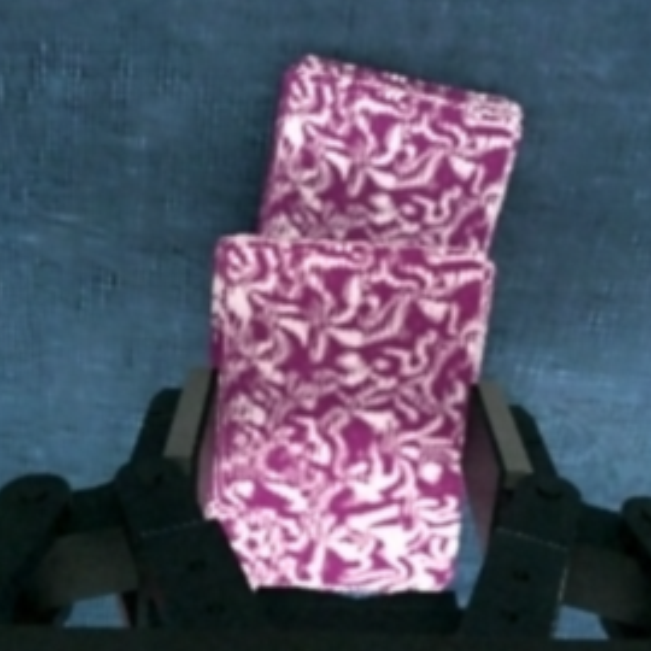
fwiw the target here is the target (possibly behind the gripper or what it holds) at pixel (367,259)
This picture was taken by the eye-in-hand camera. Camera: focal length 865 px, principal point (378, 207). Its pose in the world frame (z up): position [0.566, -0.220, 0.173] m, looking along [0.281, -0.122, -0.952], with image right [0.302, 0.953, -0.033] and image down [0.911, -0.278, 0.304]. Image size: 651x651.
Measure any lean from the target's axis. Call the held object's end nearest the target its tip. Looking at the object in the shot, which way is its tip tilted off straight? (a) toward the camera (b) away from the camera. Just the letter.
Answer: b

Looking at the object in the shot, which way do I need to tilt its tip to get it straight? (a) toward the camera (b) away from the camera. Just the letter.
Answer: a

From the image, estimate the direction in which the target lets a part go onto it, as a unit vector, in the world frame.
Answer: [0.00, 0.00, -1.00]

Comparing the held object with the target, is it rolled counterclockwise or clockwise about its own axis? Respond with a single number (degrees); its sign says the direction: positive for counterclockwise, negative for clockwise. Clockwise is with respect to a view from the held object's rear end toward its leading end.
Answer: 7

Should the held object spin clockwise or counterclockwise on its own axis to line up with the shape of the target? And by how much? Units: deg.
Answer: Clockwise, 7°

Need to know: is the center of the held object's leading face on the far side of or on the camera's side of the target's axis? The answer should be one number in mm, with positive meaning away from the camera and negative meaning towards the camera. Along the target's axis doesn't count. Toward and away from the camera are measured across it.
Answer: 29

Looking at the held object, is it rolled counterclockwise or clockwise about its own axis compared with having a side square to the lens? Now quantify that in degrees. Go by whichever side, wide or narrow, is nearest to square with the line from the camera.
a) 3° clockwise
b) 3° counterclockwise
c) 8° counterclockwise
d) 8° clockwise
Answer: d

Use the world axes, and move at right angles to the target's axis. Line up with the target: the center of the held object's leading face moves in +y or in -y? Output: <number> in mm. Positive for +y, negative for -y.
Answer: 14

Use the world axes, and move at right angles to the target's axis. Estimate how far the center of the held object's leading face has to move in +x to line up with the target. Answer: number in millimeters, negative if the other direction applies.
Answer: -26

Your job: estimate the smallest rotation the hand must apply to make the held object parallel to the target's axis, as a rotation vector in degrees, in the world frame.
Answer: [7, -1, 0]

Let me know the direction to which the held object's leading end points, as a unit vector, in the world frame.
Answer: [-0.02, -0.11, -0.99]
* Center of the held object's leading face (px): (340, 416)
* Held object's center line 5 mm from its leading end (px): (341, 427)
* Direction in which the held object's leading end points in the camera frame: [-0.08, -0.29, 0.95]
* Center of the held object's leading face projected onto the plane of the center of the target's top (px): (348, 359)
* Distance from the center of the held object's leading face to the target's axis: 29 mm
